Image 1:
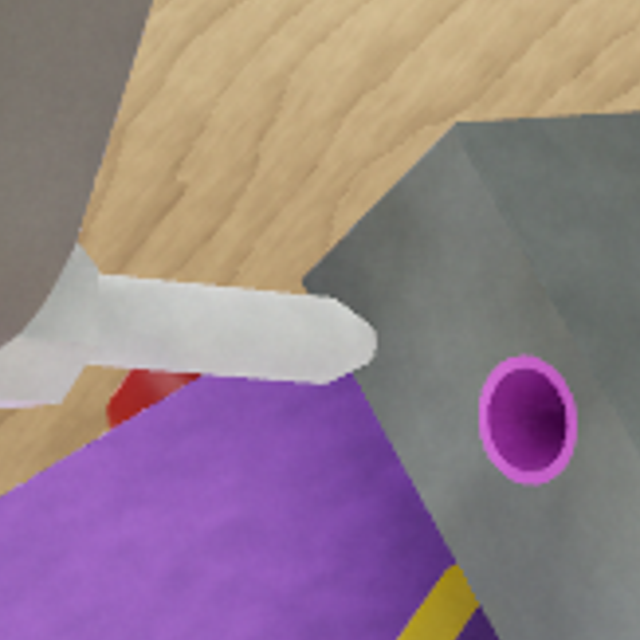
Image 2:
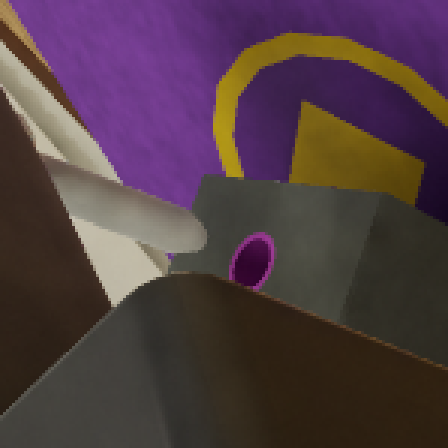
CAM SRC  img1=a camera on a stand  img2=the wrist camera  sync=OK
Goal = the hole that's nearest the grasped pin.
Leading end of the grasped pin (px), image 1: (361, 344)
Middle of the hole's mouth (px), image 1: (527, 420)
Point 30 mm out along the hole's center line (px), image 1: (237, 460)
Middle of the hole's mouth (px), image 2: (250, 263)
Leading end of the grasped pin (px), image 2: (200, 239)
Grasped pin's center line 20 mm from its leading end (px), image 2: (81, 194)
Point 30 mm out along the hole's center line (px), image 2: (78, 177)
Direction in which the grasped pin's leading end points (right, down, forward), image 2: [0.82, 0.35, 0.46]
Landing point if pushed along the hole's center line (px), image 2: (280, 278)
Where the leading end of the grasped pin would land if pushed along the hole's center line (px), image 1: (490, 329)
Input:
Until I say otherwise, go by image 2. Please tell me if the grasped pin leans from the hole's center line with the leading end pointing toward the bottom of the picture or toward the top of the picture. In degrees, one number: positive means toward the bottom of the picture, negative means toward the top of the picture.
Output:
-5
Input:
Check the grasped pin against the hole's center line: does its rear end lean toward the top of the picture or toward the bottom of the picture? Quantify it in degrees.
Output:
Down, 5°
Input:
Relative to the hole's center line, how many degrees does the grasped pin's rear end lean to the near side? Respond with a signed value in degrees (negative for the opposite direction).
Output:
7
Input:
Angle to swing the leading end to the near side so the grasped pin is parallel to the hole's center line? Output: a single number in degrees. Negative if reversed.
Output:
7
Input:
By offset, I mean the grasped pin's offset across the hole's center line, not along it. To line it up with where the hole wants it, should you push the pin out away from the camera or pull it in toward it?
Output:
Push out
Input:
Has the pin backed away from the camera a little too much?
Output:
No
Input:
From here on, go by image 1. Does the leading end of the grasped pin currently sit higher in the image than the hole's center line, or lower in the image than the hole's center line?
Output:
Higher
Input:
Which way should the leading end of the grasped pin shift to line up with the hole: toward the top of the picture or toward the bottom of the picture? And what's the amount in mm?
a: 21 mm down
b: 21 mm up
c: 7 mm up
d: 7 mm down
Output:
d
